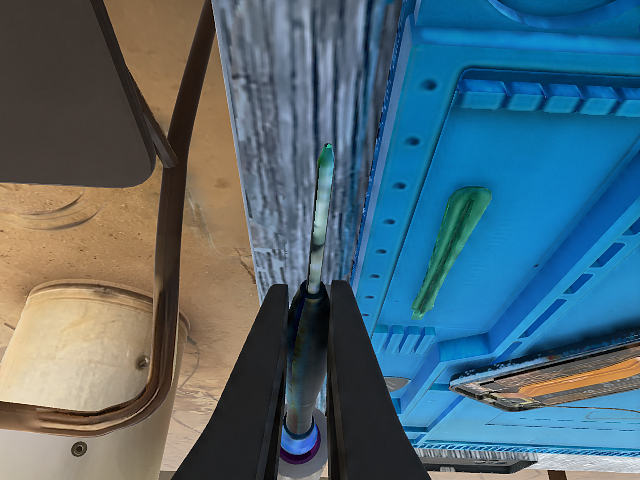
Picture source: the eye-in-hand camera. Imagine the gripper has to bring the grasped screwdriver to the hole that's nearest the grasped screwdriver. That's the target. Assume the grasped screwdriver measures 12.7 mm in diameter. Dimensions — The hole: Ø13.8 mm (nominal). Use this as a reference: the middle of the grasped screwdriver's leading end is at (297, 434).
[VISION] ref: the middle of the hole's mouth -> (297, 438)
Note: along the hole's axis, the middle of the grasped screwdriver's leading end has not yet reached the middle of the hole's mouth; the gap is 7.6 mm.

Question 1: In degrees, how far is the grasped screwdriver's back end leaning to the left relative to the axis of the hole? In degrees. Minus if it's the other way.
-0.5

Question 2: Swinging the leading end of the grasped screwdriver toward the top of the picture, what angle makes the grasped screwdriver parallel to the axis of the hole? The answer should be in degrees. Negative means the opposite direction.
+5.9

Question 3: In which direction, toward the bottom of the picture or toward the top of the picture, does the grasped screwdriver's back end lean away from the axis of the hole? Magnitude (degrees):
up, 5.9°
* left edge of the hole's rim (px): (276, 438)
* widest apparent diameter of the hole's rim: 44 px
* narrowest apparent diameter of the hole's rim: 41 px
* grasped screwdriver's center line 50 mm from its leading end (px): (304, 368)
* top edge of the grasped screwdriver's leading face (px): (297, 414)
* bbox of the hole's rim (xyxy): [276, 417, 317, 460]
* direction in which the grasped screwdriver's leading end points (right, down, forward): [-0.07, 0.64, 0.77]
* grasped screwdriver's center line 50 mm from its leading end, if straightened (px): (302, 389)
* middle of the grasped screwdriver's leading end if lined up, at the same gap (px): (297, 433)
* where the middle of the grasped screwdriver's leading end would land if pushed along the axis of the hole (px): (296, 439)
